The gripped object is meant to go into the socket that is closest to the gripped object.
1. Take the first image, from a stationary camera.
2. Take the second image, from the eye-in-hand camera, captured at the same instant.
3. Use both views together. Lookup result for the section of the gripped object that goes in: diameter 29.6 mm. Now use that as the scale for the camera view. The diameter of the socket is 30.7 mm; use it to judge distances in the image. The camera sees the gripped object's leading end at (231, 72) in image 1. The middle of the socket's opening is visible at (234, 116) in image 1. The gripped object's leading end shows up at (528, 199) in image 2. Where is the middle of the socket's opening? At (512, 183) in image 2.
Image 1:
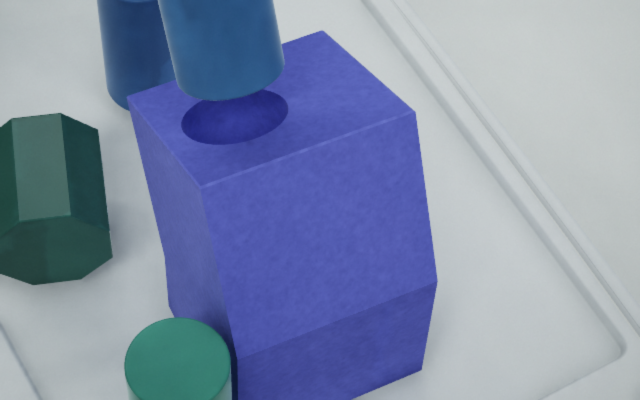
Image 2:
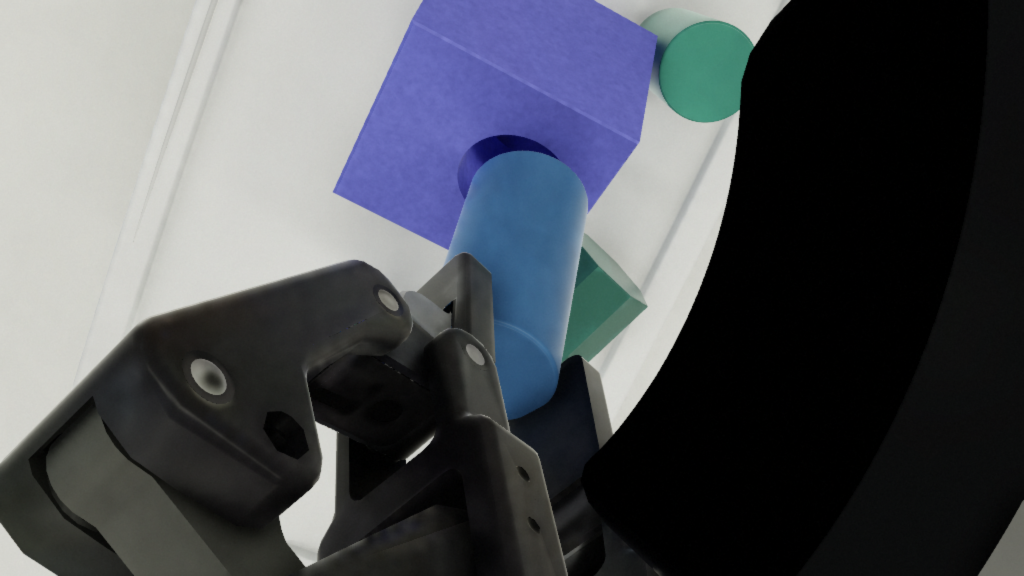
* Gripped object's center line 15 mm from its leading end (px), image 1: (220, 23)
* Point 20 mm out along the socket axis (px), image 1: (222, 53)
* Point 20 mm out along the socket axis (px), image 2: (498, 228)
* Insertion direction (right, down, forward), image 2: [0.19, -0.65, 0.73]
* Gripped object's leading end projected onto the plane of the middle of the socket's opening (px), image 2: (542, 154)
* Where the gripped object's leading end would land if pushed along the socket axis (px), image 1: (243, 137)

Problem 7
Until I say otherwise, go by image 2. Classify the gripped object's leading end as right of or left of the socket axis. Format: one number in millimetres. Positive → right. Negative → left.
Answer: 5

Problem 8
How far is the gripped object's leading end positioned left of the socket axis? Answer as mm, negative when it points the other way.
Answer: -5

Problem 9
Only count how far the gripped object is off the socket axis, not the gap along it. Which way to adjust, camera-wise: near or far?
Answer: Far.

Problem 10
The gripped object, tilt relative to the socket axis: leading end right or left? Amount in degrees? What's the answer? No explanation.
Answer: Left, 1°

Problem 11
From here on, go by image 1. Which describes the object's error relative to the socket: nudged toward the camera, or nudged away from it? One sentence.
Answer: It's nudged toward the camera.
